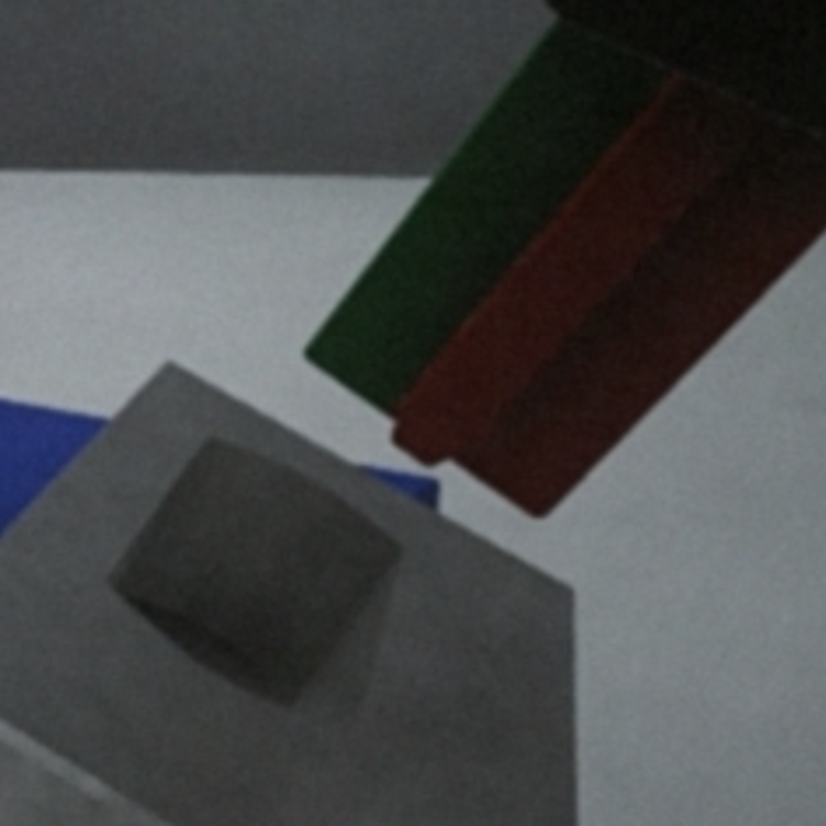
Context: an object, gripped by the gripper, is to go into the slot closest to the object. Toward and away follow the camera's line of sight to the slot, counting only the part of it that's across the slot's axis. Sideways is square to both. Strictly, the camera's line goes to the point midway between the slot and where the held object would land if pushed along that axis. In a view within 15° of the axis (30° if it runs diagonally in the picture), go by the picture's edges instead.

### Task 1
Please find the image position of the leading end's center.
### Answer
(482, 327)
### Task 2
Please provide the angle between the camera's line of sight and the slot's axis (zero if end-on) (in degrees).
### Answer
71
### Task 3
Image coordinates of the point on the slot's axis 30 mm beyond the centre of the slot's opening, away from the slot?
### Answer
(495, 225)
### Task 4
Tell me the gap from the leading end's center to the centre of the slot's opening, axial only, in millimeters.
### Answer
23.1
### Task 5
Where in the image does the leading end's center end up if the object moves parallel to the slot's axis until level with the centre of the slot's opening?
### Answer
(312, 575)
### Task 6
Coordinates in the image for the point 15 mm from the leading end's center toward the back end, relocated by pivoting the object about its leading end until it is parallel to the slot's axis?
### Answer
(610, 139)
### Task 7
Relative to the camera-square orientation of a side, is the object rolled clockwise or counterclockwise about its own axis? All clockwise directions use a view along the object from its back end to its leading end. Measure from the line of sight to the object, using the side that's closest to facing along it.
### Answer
Counterclockwise
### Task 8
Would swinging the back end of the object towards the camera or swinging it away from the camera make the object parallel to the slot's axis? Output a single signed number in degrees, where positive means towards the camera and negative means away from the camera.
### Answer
-13
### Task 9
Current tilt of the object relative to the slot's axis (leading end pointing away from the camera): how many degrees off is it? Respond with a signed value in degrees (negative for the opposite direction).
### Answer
13
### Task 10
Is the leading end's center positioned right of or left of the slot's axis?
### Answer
Right
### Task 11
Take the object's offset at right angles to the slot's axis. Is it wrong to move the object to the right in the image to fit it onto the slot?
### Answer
Yes
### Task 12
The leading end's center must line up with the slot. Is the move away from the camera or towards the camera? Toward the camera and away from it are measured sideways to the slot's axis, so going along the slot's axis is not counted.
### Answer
Towards
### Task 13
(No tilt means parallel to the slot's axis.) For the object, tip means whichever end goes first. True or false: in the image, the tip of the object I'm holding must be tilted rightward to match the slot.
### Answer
True
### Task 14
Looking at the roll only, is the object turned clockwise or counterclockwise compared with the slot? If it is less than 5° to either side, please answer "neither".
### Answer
neither
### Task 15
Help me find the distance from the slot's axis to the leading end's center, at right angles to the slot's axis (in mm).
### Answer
4.0
